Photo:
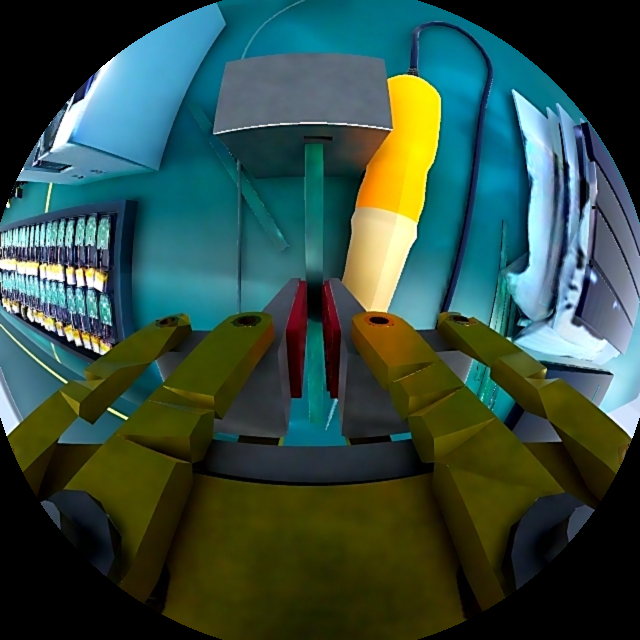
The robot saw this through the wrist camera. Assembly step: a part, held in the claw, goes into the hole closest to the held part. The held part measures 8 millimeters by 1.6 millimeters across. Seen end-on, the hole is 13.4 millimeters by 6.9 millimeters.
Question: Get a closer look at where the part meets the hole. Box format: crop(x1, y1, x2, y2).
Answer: crop(270, 110, 370, 210)
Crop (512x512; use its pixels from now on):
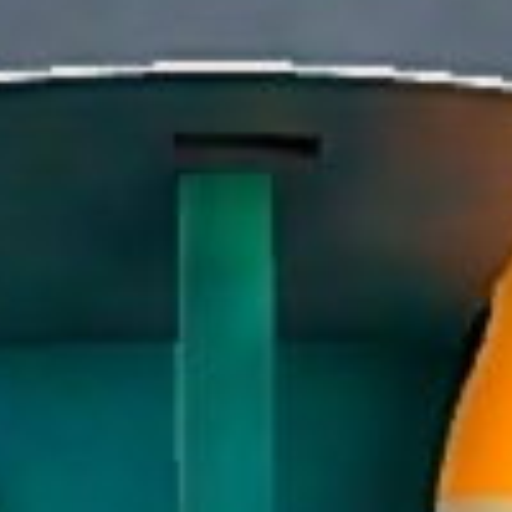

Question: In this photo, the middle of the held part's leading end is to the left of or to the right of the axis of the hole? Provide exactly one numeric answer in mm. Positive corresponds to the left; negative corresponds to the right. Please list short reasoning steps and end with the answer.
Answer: Leading end at [225, 173], hole at [247, 151]
Gap along the axis ≈ 0.6 mm
Pushed straight in, it lands at [225, 168]
Its miss has a component of 21.3 px to the left
Scale that way ≈ 11.61 px/mm
Offset = 21.3 / 11.61 = 1.8 mm
So: 1.8

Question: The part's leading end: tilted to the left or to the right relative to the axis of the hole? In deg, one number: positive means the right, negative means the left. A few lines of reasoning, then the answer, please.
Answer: Leading end at [225, 173]
30 mm back along its center line: [225, 485]
If it were straight, that would be at [223, 482]
The difference has a component of 1.8 px to the right
At about 11.71 px/mm, that's 1.8 / 11.71 = 0.2 mm
Its back end leans asin(0.2 / 30) = 0° that way
So: 0

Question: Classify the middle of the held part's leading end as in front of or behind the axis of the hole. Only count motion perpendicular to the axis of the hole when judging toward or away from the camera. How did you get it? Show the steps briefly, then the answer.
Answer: Leading end at [225, 173], hole at [247, 151]
Gap along the axis ≈ 0.6 mm
Pushed straight in, it lands at [225, 168]
Its miss has a component of 17.0 px away from the viewer
Scale that way ≈ 4.69 px/mm
Offset = 17.0 / 4.69 = 3.6 mm
So: Behind

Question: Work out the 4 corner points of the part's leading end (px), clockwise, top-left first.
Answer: [179, 171], [271, 170], [271, 177], [180, 178]

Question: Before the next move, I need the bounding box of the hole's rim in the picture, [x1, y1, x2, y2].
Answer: [166, 134, 329, 169]

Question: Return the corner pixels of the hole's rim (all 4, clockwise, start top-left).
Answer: [166, 134], [329, 136], [322, 169], [170, 168]

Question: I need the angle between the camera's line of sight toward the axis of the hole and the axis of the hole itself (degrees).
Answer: 63°

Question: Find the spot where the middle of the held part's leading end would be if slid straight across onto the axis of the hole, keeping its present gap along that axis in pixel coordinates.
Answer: [247, 157]
